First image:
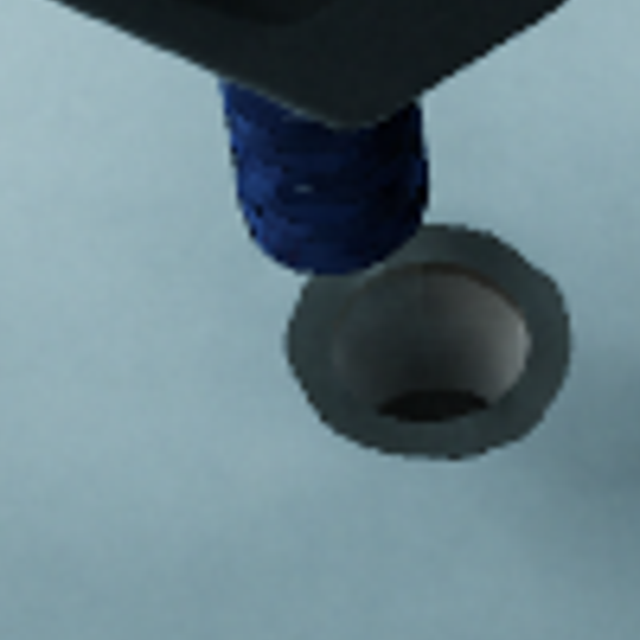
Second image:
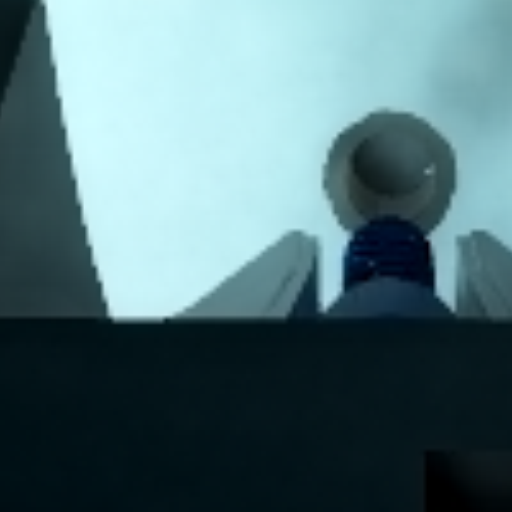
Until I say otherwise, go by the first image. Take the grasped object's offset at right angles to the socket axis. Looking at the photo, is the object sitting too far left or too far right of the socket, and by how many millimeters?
Too far left, 3.7 mm
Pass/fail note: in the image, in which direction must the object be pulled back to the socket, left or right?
Right
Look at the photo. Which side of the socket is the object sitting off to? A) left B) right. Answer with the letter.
A
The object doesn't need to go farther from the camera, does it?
Yes, it does.
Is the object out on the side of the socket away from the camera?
No
